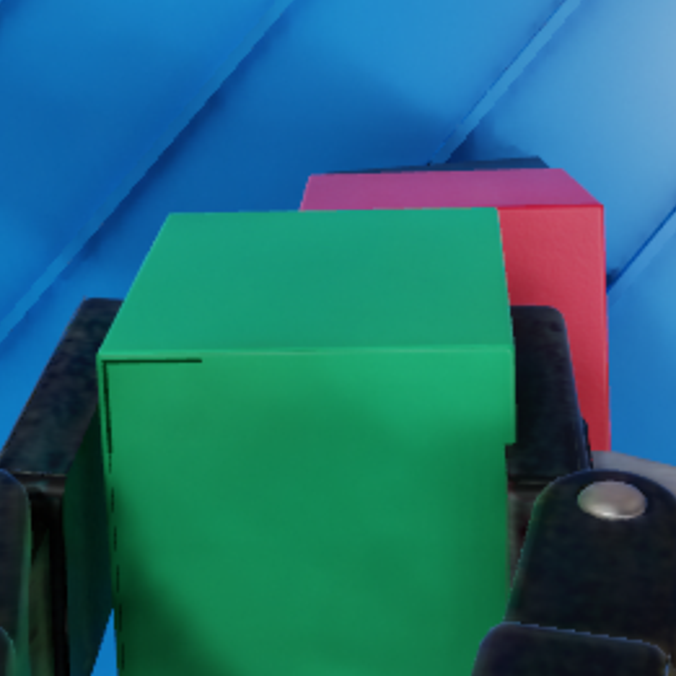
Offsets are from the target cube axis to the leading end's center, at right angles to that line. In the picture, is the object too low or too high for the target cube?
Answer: It's too high in the picture.

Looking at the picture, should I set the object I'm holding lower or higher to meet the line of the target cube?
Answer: lower

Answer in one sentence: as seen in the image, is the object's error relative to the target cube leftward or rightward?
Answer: Its error is leftward.

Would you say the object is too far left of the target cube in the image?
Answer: Yes

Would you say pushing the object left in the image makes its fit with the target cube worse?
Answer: Yes

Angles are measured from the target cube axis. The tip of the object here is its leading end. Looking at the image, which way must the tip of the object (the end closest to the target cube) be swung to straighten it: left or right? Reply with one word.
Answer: left

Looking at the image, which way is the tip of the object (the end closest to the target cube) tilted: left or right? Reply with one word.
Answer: right

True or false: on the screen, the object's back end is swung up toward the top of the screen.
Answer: False

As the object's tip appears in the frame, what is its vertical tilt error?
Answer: Tip tilted up

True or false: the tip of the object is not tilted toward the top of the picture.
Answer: False
